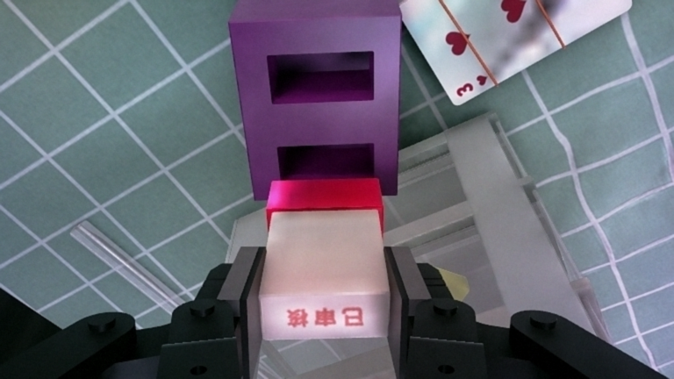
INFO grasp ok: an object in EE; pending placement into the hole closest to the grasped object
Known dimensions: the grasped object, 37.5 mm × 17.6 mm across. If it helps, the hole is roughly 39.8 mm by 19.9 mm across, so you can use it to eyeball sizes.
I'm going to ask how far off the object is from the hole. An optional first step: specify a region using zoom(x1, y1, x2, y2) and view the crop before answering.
zoom(180, 19, 540, 379)
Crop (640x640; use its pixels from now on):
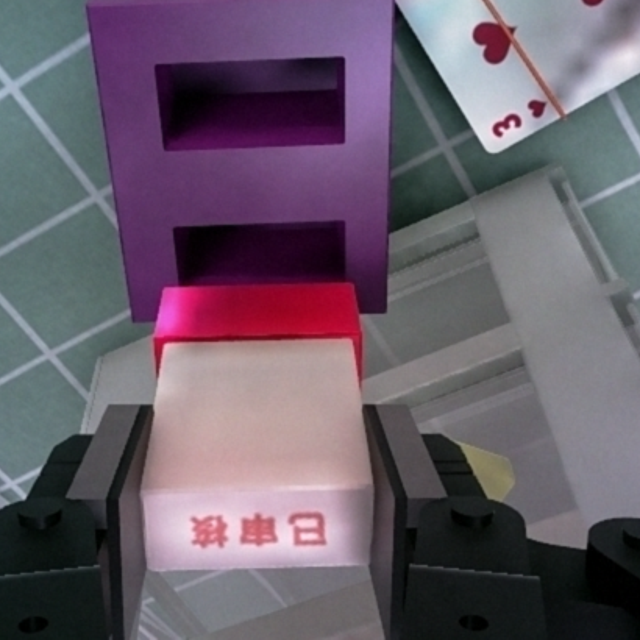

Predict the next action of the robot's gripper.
Tilt the object's back end 7 degrees to the far side, pivoting on its leading end. Move the object 7 mm to the far side. Then guide it straight in.

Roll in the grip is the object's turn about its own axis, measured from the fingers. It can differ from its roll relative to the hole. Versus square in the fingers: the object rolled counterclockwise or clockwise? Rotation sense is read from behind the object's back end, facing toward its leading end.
counterclockwise

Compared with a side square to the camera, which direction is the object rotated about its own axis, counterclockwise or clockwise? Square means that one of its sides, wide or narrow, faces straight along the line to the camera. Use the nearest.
counterclockwise
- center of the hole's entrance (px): [260, 260]
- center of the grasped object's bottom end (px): [259, 323]
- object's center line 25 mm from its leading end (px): [259, 388]
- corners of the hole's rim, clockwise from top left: [172, 226], [345, 220], [345, 292], [180, 298]
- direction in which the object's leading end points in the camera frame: [-0.01, -0.45, 0.89]
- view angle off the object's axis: 28 degrees
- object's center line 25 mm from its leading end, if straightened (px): [258, 403]
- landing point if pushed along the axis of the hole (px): [260, 233]
